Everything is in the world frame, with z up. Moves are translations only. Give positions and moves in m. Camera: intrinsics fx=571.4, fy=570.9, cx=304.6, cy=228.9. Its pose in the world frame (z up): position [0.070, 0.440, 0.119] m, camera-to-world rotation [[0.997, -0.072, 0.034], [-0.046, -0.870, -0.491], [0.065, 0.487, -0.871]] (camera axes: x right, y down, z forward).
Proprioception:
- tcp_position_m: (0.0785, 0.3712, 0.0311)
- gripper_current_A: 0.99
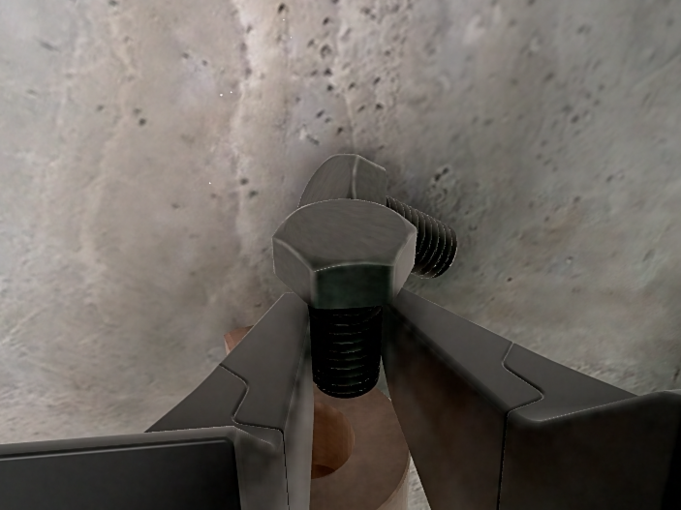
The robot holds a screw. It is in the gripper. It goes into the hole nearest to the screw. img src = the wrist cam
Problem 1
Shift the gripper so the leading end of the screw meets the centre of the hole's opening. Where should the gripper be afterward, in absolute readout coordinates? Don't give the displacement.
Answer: (0.0701, 0.3574, 0.0335)
